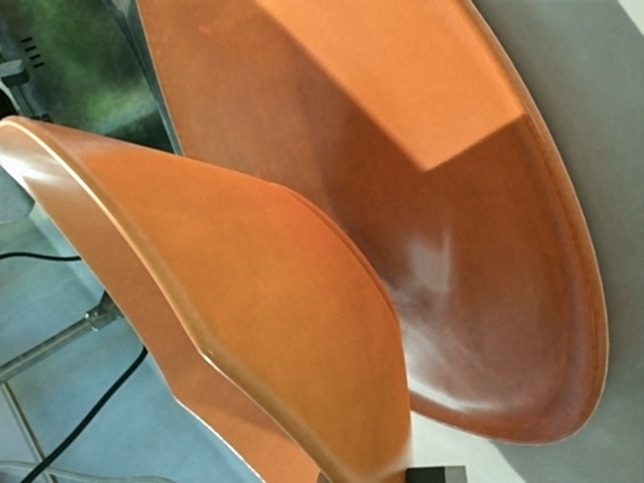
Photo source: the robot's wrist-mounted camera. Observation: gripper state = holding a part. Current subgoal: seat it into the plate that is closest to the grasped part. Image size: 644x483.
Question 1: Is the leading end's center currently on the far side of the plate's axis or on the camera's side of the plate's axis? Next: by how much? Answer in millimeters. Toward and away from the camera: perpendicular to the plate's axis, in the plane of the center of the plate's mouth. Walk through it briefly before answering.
Leading end at (319, 273), plate at (302, 192)
Gap along the axis ≈ 16.8 mm
Pushed straight in, it lands at (351, 250)
Its miss has a component of 7.5 px towards the camera
Scale that way ≈ 1.13 px/mm
Offset = 7.5 / 1.13 = 6.6 mm
So: 6.6 mm to the camera's side
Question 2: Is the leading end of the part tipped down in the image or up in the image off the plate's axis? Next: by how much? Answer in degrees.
5 degrees up
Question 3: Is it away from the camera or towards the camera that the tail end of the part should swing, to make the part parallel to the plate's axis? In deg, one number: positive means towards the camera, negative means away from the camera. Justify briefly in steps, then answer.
If it were straight, the part would be seen about 67° from end-on
It's seen about 69° from end-on
Its tail end leans 69 - 67 = 2° away from the camera, so its leading end points towards the camera
So: 2
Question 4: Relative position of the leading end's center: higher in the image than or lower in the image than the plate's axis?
lower
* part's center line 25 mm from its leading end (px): (270, 315)
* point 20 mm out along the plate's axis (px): (263, 216)
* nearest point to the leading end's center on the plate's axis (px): (270, 212)
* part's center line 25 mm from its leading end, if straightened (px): (268, 310)
